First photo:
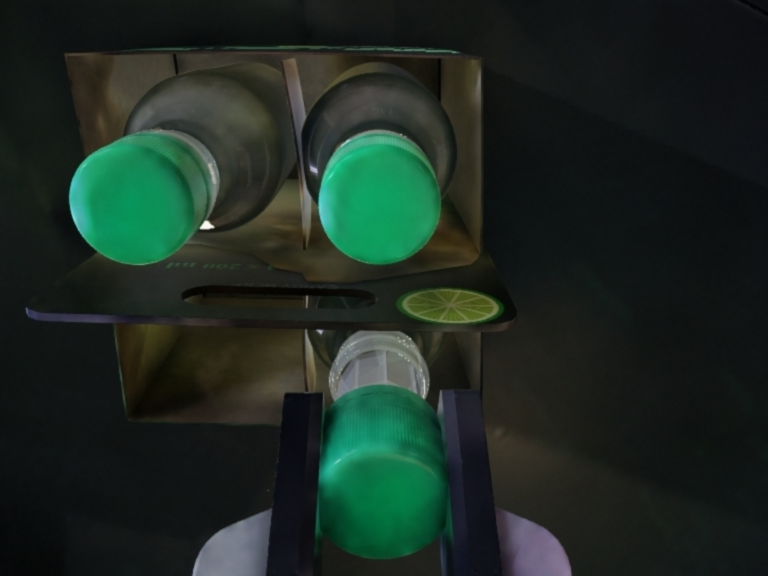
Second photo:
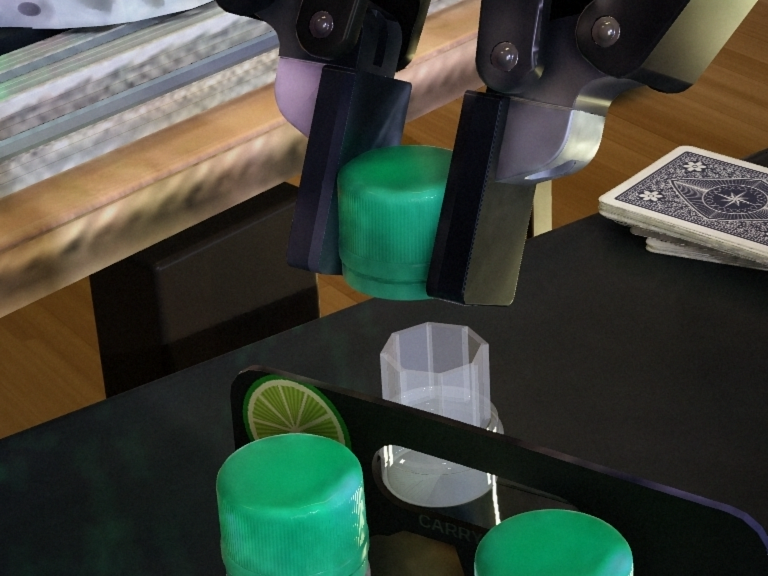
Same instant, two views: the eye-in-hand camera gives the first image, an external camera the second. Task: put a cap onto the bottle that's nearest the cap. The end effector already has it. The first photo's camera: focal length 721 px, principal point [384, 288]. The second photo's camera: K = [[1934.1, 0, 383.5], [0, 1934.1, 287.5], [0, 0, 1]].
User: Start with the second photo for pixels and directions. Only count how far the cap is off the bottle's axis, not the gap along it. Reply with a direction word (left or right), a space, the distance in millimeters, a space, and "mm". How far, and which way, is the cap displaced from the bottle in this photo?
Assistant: left 3.8 mm
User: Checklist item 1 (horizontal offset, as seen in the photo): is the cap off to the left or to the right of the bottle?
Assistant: Left
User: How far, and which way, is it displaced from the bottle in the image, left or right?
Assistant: 3.8 mm left
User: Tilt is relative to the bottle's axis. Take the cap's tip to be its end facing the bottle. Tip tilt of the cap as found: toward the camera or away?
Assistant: As found, the tip is tilted 3.8° toward the camera.
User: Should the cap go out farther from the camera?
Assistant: Yes
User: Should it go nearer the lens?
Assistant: No
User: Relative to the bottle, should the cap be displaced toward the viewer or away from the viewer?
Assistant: Away from the viewer
